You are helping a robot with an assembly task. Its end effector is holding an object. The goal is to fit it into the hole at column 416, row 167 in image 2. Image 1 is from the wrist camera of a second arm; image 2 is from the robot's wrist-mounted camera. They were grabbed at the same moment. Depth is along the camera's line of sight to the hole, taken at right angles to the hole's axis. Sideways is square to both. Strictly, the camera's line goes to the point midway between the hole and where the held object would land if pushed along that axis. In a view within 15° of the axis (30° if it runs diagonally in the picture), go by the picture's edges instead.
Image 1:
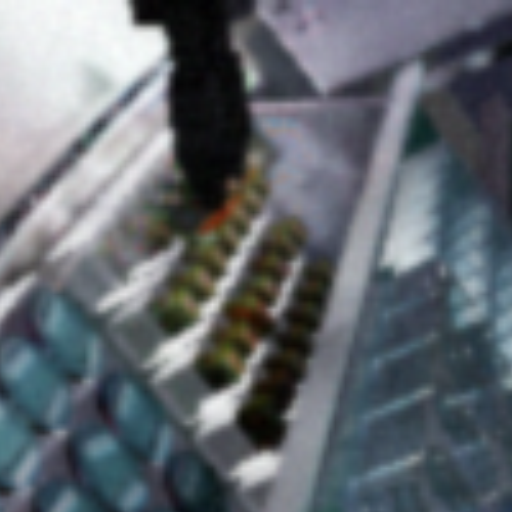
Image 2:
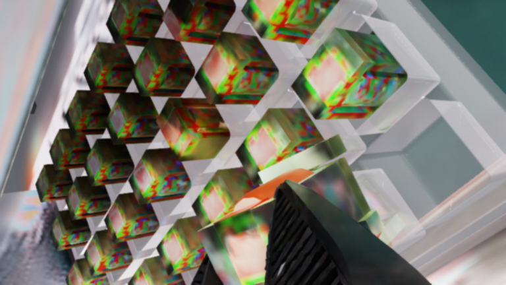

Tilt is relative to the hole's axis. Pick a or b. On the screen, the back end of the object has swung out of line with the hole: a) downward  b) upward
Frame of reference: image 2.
a
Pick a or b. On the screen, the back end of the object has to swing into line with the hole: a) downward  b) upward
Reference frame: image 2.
b
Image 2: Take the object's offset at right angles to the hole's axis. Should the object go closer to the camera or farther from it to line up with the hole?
Closer
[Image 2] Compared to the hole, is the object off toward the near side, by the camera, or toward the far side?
Toward the far side, 18.0 mm.
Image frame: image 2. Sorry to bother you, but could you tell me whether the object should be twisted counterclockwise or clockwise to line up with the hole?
Counterclockwise
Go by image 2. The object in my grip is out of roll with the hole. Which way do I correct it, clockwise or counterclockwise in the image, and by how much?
Counterclockwise, by 17°.
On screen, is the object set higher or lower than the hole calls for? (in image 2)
lower
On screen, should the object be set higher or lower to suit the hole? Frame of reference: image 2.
higher
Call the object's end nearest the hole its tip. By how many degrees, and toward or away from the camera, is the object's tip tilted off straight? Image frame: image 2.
7 degrees, away from the camera.
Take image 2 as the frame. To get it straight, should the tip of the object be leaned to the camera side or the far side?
Lean it 7° to the camera side.
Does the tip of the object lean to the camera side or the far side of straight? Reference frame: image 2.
It leans to the far side, by 7°.
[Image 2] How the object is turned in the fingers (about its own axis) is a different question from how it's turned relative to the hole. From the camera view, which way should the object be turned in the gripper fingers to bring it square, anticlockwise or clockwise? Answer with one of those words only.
anticlockwise
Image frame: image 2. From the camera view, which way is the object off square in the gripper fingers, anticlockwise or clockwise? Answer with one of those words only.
clockwise
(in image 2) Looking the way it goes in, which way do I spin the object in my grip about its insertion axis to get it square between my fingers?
Counterclockwise
